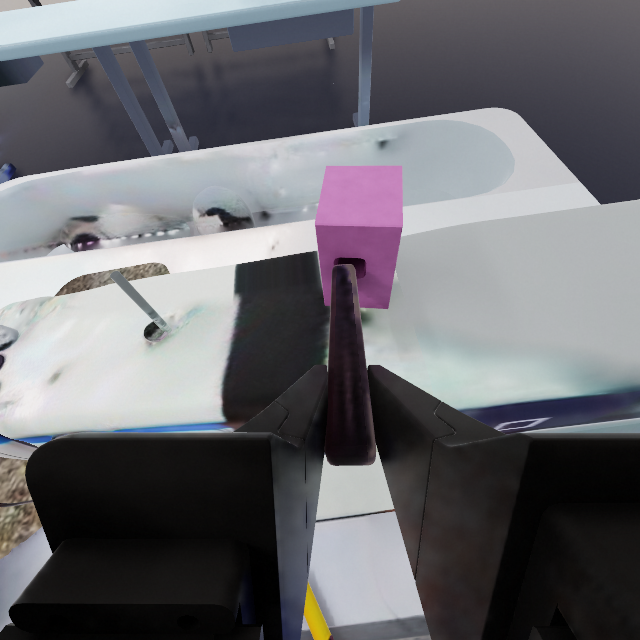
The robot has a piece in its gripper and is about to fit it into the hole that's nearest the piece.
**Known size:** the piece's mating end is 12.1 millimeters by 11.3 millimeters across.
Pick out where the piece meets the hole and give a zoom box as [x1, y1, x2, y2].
[270, 240, 390, 360]
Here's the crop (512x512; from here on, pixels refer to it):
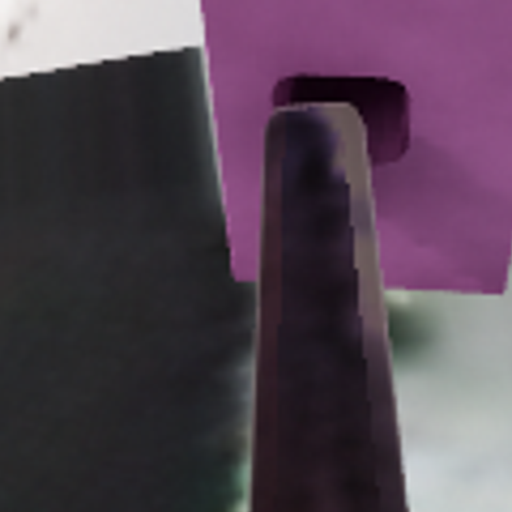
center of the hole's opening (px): (340, 121)
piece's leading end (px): (315, 135)
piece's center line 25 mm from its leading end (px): (320, 294)
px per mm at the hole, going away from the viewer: 6.0
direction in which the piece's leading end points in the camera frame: [0.03, -0.73, 0.68]
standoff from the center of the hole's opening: 2.1 mm
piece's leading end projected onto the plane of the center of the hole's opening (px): (316, 121)
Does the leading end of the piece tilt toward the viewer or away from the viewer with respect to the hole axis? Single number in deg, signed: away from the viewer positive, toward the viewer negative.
11
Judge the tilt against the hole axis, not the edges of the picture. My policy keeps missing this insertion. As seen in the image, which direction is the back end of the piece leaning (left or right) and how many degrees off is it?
Right, 6 degrees
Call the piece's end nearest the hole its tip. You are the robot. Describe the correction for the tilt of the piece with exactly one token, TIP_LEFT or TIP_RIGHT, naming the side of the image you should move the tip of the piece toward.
TIP_RIGHT
